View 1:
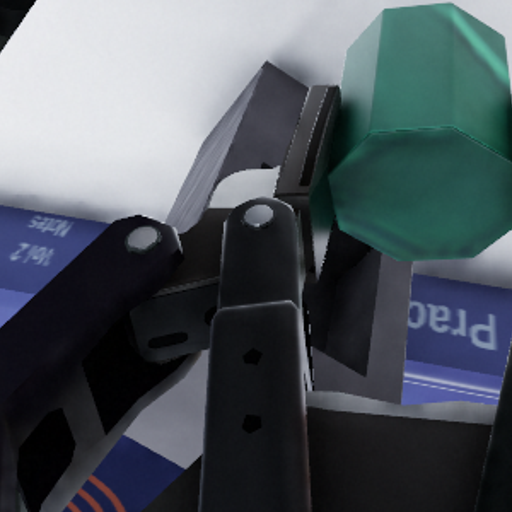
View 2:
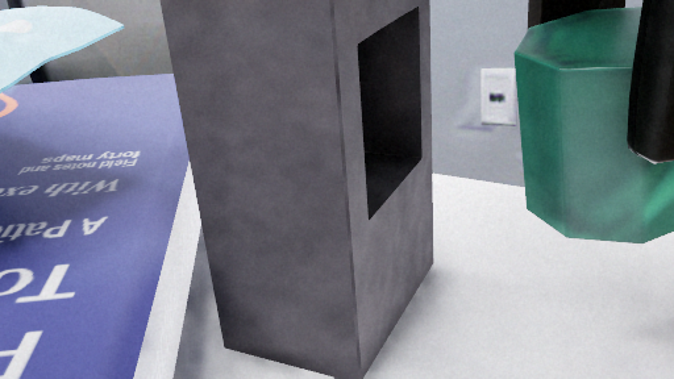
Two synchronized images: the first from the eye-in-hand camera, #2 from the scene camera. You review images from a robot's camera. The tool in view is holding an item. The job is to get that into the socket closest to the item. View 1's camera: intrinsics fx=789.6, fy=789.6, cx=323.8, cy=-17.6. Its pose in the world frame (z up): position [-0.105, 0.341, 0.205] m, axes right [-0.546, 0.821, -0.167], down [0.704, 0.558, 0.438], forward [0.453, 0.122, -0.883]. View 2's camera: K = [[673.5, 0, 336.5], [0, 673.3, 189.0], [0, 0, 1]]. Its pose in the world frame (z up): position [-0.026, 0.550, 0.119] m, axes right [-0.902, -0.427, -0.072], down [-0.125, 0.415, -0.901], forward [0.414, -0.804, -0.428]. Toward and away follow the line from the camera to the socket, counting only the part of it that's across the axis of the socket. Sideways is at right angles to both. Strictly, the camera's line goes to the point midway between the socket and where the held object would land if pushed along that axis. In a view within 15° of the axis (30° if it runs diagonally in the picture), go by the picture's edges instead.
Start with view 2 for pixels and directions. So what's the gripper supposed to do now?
Swing the item's rear end 5 degrees toward the bottom of the picture and 3 degrees further from the camera, pivoting on its leading end. Roll it 6 degrees clockwise, as seen from its rear end. Shift the item 3 mm nearer to the camera. Then slide it straight in.
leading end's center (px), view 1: (376, 173)
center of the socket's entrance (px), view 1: (309, 261)
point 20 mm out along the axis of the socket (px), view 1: (355, 214)
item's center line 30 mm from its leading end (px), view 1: (459, 98)
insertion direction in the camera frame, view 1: [-0.55, 0.70, 0.45]
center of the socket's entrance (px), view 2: (394, 109)
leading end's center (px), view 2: (527, 121)
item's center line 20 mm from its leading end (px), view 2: (618, 121)
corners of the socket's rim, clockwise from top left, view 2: (357, 43), (418, 5), (422, 158), (368, 222)
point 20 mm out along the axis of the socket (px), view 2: (472, 115)
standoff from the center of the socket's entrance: 32 mm
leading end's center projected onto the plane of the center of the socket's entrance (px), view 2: (398, 110)
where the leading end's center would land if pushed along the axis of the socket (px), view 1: (301, 250)
